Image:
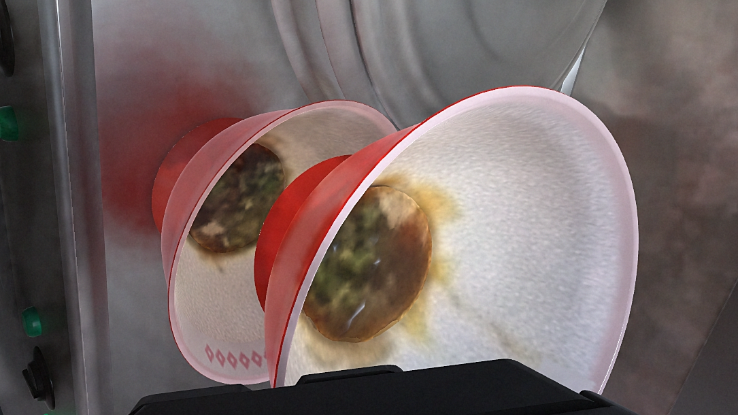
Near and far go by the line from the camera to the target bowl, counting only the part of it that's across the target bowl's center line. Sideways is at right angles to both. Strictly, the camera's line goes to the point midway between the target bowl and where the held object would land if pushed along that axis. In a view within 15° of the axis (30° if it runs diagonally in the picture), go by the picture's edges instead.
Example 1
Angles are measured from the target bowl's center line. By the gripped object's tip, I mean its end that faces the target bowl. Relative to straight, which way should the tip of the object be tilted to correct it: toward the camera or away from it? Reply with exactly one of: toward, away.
toward

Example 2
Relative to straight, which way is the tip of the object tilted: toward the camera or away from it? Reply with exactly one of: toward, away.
away

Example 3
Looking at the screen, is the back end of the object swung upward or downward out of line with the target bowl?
upward

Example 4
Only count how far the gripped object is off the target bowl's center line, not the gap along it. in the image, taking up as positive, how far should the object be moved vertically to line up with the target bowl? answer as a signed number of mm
-9.2 mm

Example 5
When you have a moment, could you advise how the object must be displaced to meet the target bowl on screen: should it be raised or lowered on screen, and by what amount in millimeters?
Lowered, 9.2 mm

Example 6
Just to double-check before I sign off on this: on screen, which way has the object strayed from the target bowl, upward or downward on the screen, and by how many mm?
Upward, 9.2 mm

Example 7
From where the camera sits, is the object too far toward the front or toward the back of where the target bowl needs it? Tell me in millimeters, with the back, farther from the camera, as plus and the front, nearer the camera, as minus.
-13.3 mm

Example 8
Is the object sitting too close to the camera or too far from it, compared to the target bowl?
Too close
